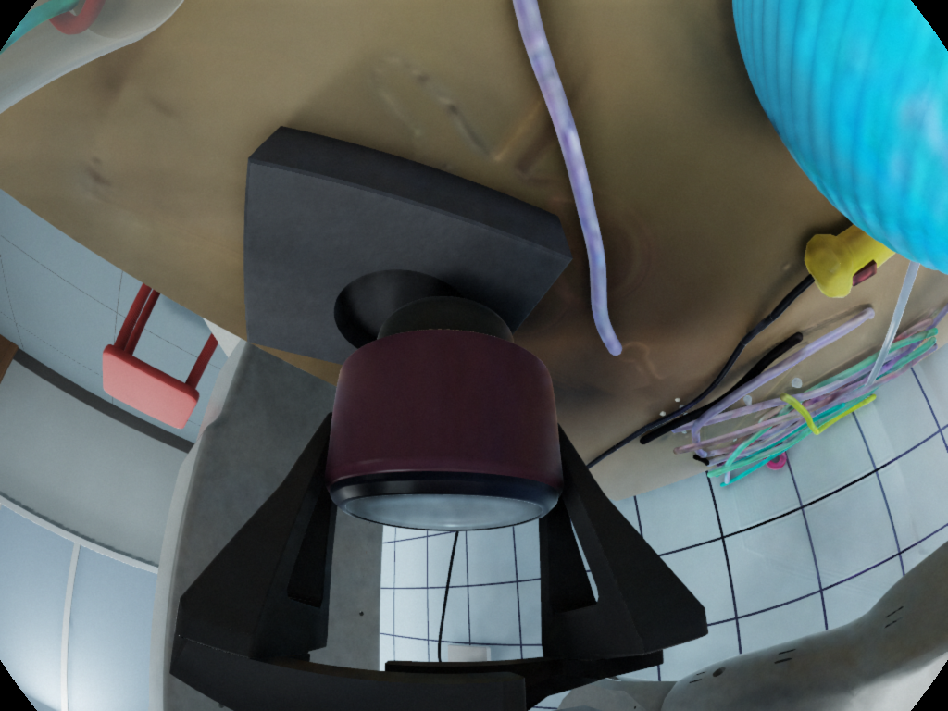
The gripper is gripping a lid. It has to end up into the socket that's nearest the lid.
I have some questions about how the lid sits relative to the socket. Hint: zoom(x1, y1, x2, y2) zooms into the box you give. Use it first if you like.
zoom(280, 190, 700, 610)
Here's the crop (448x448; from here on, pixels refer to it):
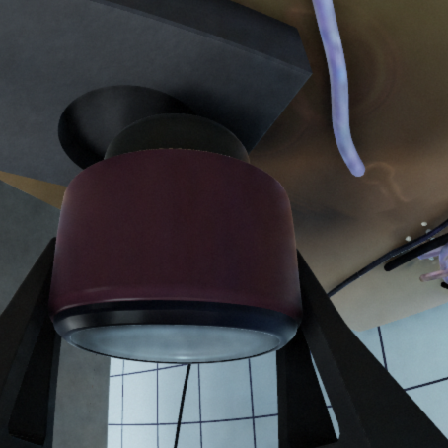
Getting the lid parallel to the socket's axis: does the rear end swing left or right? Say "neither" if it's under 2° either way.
neither
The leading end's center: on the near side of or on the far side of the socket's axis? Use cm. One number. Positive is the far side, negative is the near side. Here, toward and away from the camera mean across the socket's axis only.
0.41
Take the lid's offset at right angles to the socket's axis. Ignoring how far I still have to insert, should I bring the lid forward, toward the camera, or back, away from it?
I should bring it forward.
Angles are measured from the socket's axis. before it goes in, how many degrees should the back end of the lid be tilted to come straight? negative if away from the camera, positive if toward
+2°
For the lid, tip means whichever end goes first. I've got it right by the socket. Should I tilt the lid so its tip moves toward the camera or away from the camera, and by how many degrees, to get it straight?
Tip away from the camera, 2°
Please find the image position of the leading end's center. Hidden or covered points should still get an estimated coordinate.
(177, 156)
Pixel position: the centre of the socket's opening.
(131, 141)
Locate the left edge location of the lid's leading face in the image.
(110, 152)
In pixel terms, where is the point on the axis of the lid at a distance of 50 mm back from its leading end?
(174, 297)
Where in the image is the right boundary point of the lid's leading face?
(243, 161)
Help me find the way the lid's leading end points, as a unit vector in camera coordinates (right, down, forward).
[-0.02, -0.82, 0.57]
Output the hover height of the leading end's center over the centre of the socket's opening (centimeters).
0.18 cm
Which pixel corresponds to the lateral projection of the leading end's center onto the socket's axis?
(130, 145)
